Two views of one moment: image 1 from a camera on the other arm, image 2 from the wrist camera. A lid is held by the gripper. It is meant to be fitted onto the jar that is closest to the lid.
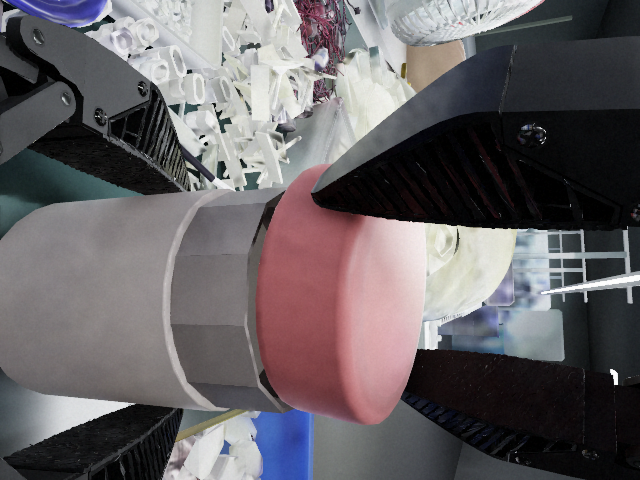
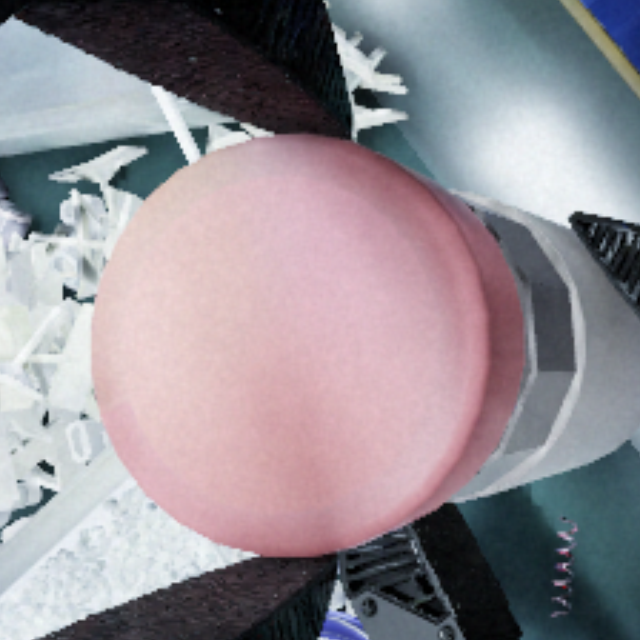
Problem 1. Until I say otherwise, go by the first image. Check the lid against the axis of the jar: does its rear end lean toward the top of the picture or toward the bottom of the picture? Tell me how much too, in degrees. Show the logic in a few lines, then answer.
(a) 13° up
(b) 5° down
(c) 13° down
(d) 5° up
Leading end at [320, 284]
20 mm back along its center line: [377, 290]
If it were straight, that would be at [379, 284]
The difference has a component of 5.9 px toward the bottom of the picture
At about 3.17 px/mm, that's 5.9 / 3.17 = 1.9 mm
Its rear end leans asin(1.9 / 20) = 5° that way, so its leading end points toward the top of the picture
Final answer: b
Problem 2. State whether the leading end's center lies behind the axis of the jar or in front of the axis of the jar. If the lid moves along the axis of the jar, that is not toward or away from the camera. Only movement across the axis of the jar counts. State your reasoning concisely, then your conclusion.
The first image: leading end at [320, 284], jar at [299, 297]
The second image: leading end at [344, 345], jar at [382, 344]
Let g be the gap along the axis, d the offset away from the first image's camera, and s the offset downward in the first image
s ≈ -4.1 mm
In the first image it looks 7.2 mm out along the axis: 0.92 g + 0.39 d + 0.01 s = 7.2
In the second image it looks 0.5 mm across the axis (down is positive): -0.75 d - 0.66 s = 0.5
Solving: g = 6.6 mm, d = 2.9 mm
Final answer: behind
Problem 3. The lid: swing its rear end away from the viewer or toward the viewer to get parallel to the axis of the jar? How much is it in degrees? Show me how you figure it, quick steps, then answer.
If it were straight, the lid would be seen about 70° from end-on
It's seen about 65° from end-on
Its rear end leans 70 - 65 = 5° toward the viewer, so its leading end points away from the viewer
Final answer: away, 5°
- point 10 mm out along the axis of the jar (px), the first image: [327, 297]
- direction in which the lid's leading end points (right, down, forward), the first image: [-0.90, -0.05, 0.44]
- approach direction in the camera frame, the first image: [-0.94, 0.03, 0.35]
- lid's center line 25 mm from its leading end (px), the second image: [282, 344]
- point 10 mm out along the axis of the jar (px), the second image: [356, 343]
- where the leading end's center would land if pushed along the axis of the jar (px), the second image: [361, 345]
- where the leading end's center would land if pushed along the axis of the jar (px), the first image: [302, 284]
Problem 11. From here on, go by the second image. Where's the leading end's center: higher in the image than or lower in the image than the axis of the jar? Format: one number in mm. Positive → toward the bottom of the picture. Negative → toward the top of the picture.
0.4
